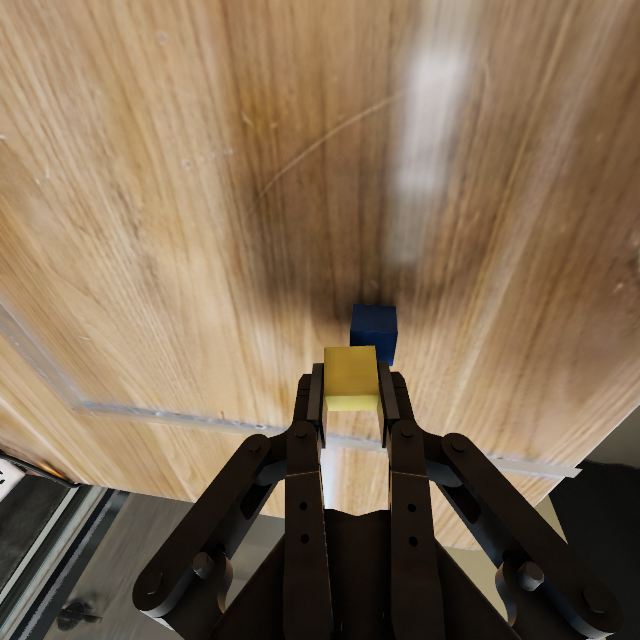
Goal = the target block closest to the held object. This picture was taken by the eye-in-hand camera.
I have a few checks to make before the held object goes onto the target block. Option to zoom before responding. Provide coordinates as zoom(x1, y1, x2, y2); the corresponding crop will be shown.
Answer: zoom(260, 270, 440, 450)
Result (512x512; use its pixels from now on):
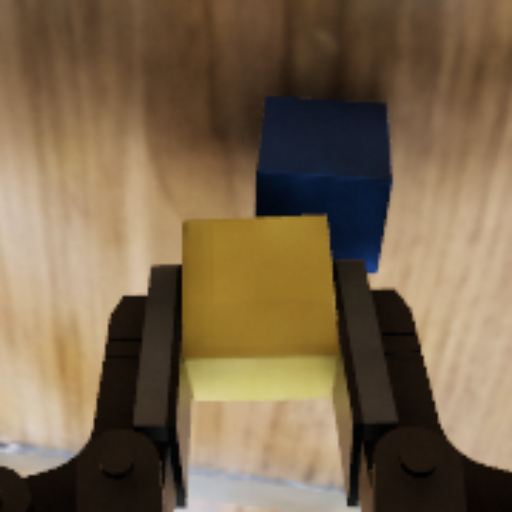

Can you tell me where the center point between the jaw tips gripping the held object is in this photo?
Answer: (258,322)

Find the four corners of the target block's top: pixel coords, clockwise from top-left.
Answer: (255,170), (394,181), (378,276), (251,264)

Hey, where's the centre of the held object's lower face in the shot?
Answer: (255,246)

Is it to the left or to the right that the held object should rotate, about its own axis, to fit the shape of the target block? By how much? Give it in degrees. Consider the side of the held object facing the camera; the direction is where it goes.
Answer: Right, 2 degrees

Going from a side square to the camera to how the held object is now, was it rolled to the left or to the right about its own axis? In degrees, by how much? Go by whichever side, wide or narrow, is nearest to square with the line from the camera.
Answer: 0 degrees

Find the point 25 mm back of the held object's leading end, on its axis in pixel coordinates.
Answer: (261,376)

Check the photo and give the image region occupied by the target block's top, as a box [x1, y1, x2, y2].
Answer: [251, 170, 394, 276]

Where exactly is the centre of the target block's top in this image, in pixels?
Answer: (318,225)

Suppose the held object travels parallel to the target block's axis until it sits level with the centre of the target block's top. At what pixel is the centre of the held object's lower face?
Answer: (257,222)

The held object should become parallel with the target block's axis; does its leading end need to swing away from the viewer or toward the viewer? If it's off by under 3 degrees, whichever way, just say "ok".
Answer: Away

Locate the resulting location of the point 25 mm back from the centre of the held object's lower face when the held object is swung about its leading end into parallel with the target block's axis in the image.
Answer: (243,351)

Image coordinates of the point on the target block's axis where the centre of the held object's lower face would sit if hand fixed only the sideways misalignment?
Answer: (318,249)

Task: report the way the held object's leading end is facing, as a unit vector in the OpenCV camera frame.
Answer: [0.01, -0.85, 0.53]

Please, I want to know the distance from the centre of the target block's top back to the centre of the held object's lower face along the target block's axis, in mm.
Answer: 6.7 mm

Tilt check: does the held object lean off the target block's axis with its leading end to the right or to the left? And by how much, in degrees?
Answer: Left, 7 degrees

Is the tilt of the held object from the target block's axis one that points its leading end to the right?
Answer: No
